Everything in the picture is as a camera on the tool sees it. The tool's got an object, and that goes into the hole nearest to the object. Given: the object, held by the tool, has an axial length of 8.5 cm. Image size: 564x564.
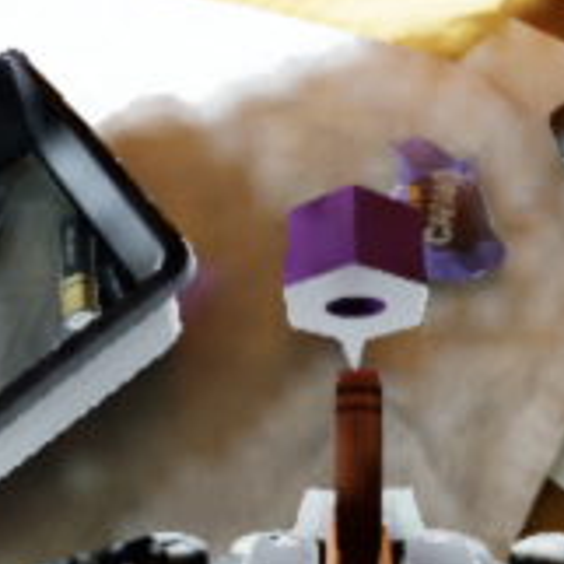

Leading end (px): (358, 372)
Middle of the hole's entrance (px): (355, 307)
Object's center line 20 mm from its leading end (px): (358, 444)
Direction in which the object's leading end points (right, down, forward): [0.00, -0.89, 0.46]
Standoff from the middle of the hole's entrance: 19 mm
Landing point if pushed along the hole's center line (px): (356, 312)
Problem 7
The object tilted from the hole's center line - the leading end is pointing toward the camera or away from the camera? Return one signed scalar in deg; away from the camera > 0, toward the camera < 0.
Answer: -4
